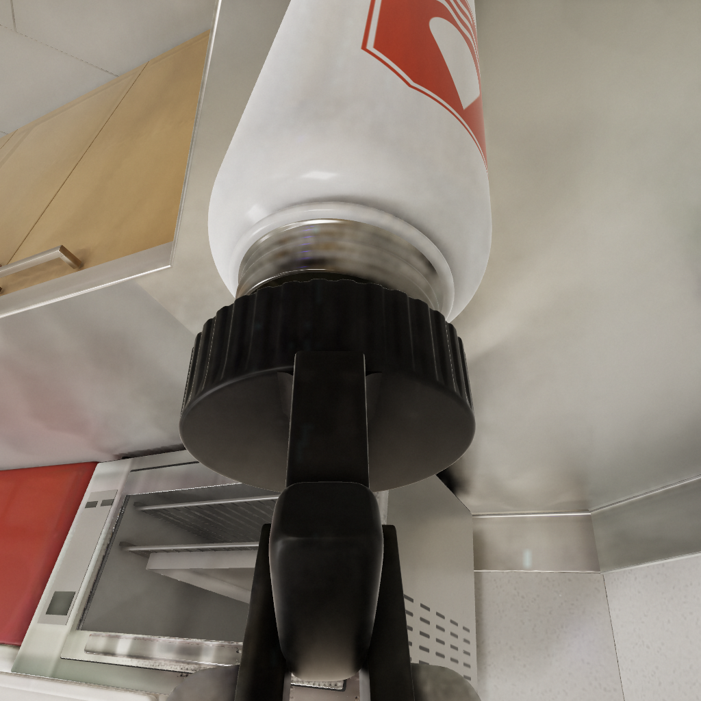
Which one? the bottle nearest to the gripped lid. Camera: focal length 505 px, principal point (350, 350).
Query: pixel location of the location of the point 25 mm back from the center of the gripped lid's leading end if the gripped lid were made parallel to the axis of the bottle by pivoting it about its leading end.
(315, 460)

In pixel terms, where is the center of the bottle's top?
(333, 340)

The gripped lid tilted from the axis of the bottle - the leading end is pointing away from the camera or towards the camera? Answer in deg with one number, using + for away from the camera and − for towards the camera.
1

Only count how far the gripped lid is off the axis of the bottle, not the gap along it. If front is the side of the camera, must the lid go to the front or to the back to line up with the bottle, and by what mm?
To the back, 5 mm.

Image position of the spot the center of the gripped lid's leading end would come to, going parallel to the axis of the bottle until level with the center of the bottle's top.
(335, 330)

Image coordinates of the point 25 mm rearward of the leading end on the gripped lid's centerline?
(328, 460)

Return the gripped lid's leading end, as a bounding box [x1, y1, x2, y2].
[193, 277, 464, 430]

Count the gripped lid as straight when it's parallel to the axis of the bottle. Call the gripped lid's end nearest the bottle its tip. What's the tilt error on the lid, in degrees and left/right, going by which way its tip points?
7° left

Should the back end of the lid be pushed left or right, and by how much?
Left, 7°

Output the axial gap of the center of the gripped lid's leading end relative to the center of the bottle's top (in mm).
13

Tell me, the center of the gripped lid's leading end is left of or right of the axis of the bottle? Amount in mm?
0 mm

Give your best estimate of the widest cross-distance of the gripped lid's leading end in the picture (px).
272

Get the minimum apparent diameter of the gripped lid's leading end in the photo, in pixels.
153

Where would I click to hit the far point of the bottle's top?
(325, 391)

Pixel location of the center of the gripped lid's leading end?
(329, 370)

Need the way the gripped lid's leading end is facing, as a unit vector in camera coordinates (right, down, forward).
[-0.02, -0.81, 0.58]
